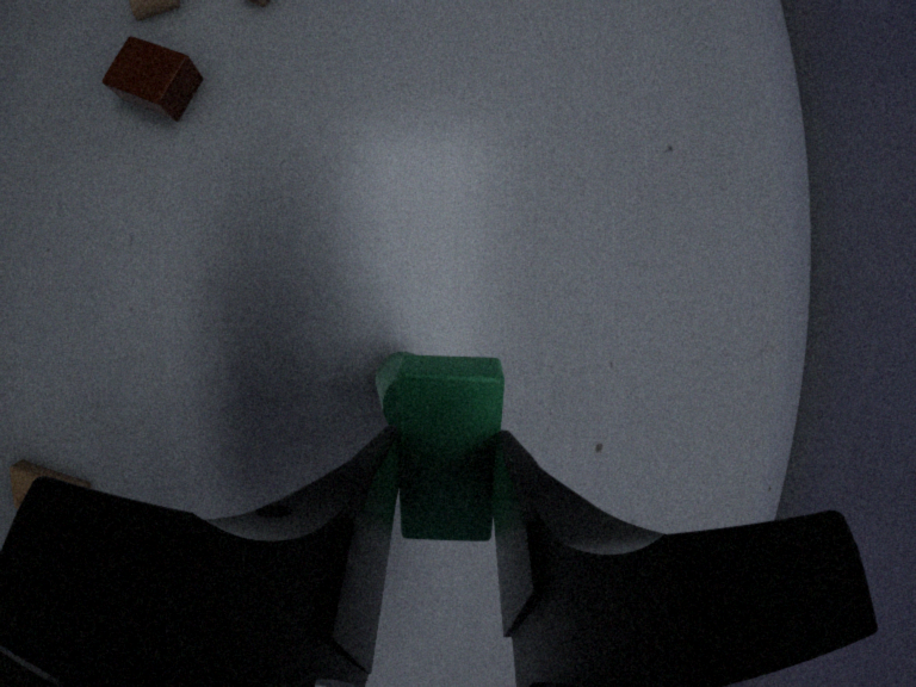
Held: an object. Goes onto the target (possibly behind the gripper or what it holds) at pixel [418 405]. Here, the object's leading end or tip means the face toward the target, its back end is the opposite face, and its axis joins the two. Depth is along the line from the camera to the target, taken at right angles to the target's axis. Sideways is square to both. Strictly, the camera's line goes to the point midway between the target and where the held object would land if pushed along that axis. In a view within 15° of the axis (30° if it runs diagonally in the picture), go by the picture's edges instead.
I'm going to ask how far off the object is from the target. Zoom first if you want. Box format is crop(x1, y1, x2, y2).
crop(280, 350, 570, 640)
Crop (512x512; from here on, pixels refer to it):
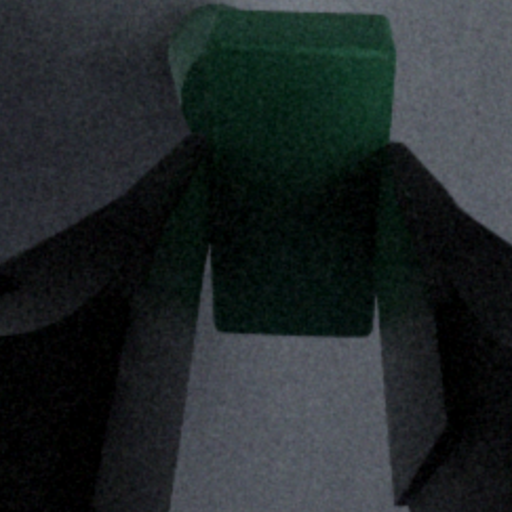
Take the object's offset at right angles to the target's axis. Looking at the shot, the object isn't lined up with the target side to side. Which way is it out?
Right
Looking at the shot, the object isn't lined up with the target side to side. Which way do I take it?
Left
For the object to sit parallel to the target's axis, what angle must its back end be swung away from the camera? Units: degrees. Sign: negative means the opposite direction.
-4
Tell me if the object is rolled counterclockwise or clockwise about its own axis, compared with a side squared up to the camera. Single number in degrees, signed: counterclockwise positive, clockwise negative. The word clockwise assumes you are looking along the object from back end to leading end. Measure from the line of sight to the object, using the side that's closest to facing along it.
1
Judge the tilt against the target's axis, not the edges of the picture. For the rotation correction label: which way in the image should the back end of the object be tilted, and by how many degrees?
Right, 18°
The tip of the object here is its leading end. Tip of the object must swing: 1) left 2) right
1
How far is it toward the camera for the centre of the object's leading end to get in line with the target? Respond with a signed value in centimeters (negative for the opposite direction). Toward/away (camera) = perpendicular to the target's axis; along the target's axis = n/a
0.0
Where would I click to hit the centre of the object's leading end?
(298, 161)
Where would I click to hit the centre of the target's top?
(243, 99)
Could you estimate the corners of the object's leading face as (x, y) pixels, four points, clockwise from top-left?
(214, 5), (389, 11), (368, 287), (221, 282)
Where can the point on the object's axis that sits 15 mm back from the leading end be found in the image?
(295, 206)
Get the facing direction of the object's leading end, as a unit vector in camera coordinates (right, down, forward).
[0.01, -0.33, 0.94]
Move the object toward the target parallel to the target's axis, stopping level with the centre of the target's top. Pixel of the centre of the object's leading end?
(253, 92)
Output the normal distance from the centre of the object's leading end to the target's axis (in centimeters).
0.3 cm
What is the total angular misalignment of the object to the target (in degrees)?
18°
